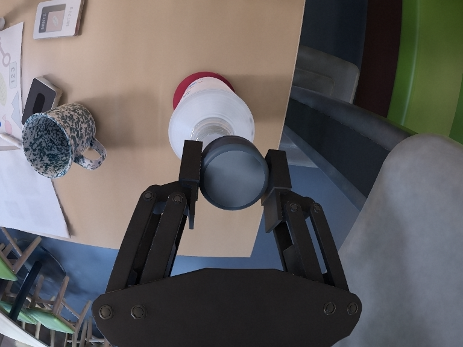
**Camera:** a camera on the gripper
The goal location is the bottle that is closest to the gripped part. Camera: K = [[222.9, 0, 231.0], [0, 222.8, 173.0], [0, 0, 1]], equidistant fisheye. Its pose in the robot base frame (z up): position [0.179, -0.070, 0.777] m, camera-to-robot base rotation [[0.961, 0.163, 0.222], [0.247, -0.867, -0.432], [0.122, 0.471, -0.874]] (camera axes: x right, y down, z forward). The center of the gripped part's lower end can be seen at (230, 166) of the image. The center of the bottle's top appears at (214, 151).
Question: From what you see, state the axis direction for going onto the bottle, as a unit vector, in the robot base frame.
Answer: [0.00, 0.00, -1.00]
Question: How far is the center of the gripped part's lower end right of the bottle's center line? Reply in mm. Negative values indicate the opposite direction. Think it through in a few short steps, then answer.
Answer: Leading end at (230, 166), bottle at (214, 151)
Gap along the axis ≈ 28.9 mm
Pushed straight on, it lands at (224, 145)
Its miss has a component of 11.2 px right
Scale that way ≈ 1.66 px/mm
Offset = 11.2 / 1.66 = 6.7 mm
=> +6.7
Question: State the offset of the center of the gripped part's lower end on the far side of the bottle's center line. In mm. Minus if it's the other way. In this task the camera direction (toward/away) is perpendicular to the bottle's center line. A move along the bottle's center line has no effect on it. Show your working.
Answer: Leading end at (230, 166), bottle at (214, 151)
Gap along the axis ≈ 28.9 mm
Pushed straight on, it lands at (224, 145)
Its miss has a component of 4.5 px toward the camera
Scale that way ≈ 1.54 px/mm
Offset = 4.5 / 1.54 = 2.9 mm
=> -2.9
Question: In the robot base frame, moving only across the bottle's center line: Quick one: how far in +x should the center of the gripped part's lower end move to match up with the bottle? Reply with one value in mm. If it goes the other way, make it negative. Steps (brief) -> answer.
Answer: Move right ≈ -6.7 mm, along [0.92, 0.40, 0.00]
Move away from the camera ≈ 3.0 mm, along [0.40, -0.92, 0.00]
x: -6.7 × 0.92 + 3.0 × 0.4 = -5.0 mm
=> -5.0
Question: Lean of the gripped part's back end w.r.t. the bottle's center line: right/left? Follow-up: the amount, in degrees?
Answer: 0°
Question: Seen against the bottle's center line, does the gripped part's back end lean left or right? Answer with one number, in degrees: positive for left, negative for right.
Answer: 0
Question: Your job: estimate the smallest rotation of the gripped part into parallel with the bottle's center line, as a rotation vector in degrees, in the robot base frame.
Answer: [7, 3, 0]
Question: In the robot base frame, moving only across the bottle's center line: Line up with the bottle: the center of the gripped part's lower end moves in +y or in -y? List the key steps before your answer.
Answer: Move right ≈ -6.7 mm, along [0.92, 0.40, 0.00]
Move away from the camera ≈ 3.0 mm, along [0.40, -0.92, 0.00]
y: -6.7 × 0.4 + 3.0 × -0.92 = -5.4 mm
=> -y
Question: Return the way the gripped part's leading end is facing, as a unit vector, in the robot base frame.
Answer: [0.05, -0.12, -0.99]
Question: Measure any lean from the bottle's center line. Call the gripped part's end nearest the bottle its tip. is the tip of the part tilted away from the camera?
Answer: yes
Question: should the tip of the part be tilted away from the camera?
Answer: no
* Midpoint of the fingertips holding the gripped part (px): (232, 159)
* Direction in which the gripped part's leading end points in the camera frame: [-0.10, -0.36, 0.93]
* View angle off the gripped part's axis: 20°
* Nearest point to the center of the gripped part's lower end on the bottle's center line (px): (218, 174)
